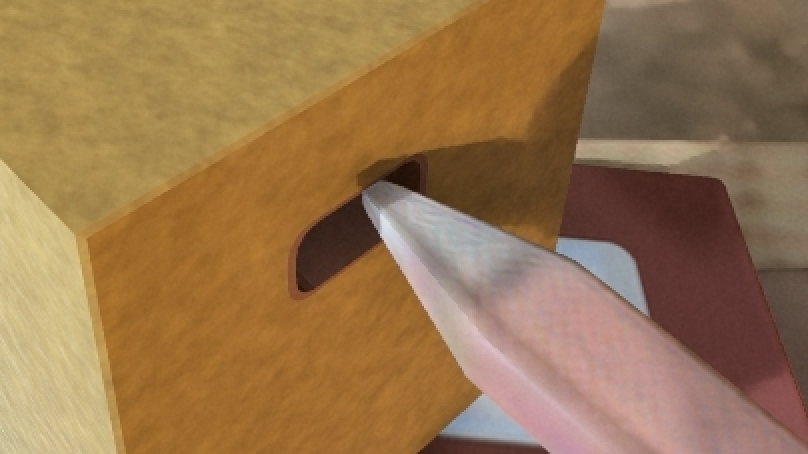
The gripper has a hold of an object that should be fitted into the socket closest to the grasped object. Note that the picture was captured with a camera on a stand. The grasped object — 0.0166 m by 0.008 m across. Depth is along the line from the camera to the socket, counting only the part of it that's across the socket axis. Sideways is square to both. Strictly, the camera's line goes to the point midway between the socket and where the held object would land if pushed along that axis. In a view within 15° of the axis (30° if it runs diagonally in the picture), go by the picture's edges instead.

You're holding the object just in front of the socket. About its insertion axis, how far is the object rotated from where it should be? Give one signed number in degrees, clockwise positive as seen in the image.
+6.1°

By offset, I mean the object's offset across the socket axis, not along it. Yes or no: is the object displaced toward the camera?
Yes

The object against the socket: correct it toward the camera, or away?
away

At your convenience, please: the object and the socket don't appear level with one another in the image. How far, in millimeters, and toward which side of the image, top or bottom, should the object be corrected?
Toward the bottom, 3.8 mm

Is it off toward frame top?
Yes

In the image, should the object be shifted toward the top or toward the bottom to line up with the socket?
Toward the bottom

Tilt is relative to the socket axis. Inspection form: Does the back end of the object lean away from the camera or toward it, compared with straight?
The back end leans 5.8° away from the camera.

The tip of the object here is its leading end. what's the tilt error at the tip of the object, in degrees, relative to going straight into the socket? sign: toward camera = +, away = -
+5.8°

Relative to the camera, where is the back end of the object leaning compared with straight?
Away from the camera

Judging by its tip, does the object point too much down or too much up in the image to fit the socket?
up

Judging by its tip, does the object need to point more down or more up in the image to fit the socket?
down

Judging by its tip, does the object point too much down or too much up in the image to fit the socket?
up
